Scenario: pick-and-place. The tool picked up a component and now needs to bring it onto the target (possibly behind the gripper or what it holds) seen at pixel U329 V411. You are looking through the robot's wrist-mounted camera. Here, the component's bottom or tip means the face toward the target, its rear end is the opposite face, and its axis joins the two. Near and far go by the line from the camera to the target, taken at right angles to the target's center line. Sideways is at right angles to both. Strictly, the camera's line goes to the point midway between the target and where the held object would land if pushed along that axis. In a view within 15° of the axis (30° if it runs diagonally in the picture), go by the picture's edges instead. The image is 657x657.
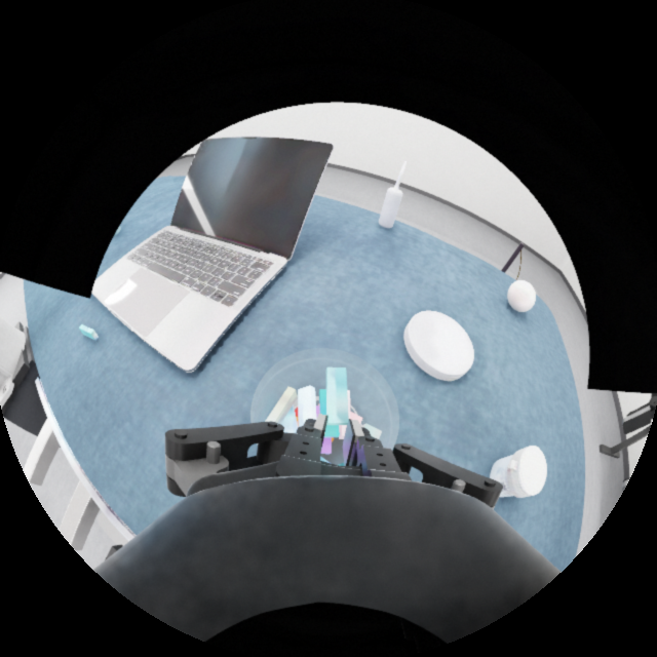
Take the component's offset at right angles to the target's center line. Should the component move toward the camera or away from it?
toward
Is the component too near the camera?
No
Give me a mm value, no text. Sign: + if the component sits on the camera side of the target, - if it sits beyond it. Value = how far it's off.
-2.3
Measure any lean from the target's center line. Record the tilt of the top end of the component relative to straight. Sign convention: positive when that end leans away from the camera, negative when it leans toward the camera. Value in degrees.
-6°
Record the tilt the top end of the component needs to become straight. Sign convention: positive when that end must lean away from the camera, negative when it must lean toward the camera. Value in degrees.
6°
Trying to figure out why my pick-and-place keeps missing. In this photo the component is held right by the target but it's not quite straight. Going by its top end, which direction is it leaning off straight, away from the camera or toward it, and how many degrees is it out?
Toward the camera, 6°
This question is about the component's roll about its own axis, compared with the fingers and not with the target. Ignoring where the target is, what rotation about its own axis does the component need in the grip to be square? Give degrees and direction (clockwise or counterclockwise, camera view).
11° clockwise
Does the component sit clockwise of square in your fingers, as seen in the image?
No
